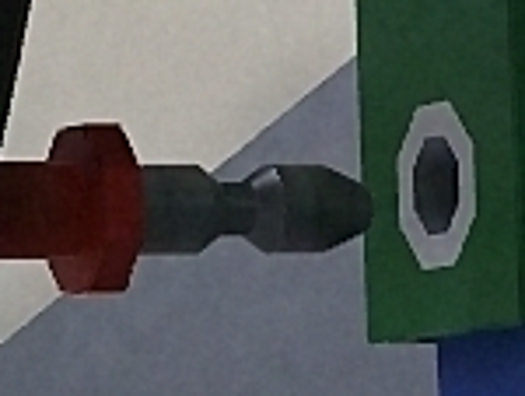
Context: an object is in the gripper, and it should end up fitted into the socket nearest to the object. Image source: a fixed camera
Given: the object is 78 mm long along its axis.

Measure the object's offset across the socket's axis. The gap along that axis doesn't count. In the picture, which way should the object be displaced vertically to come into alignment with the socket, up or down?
Up

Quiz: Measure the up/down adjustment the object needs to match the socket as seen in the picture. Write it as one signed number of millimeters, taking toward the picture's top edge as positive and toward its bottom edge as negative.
+1.6 mm

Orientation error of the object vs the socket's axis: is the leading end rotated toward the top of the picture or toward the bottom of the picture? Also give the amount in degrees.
up, 1°

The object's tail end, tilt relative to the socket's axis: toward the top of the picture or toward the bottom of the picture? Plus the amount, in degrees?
down, 1°
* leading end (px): (366, 208)
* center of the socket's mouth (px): (437, 185)
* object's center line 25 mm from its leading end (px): (20, 210)
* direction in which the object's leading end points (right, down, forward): [0.91, 0.02, 0.41]
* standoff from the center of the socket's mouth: 5.2 mm
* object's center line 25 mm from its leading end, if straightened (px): (22, 206)
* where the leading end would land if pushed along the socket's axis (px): (436, 209)
